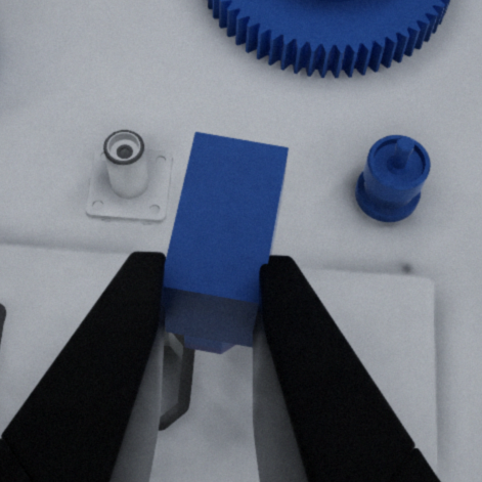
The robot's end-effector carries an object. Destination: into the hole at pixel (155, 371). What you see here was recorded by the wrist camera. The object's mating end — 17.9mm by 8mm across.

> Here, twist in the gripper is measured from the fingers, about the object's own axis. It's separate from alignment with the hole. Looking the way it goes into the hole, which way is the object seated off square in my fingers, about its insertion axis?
Clockwise

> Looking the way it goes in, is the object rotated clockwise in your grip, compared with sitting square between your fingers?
Yes

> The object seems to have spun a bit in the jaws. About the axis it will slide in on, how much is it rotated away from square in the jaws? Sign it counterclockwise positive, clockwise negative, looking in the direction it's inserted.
-9.8°

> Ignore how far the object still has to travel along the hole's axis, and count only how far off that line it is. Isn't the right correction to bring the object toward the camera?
No

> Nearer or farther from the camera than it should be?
nearer

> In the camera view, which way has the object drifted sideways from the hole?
To the right

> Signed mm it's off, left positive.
-12.2 mm

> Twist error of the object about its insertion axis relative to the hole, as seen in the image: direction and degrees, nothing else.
clockwise 7.6°

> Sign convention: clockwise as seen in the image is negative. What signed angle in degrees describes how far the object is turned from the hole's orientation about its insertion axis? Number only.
-7.6
